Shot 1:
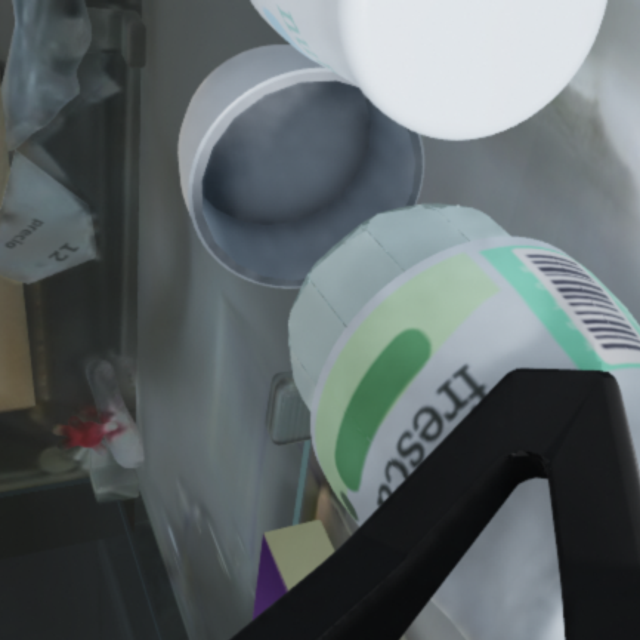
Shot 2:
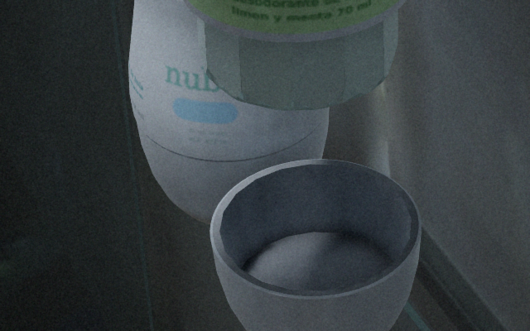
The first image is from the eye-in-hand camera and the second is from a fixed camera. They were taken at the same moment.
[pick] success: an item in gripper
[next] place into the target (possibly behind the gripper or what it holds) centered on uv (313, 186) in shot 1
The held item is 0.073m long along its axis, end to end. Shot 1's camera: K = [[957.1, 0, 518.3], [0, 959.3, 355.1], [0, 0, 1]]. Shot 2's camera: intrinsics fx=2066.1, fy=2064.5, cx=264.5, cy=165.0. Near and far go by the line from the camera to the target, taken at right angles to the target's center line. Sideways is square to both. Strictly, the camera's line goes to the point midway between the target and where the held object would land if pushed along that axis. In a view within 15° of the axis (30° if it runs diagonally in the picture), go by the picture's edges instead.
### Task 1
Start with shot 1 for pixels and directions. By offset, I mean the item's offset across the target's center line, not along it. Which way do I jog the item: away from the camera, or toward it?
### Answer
away
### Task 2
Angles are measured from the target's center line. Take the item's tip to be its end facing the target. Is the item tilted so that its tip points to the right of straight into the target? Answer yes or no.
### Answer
no
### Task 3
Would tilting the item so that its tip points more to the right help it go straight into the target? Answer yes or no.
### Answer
yes
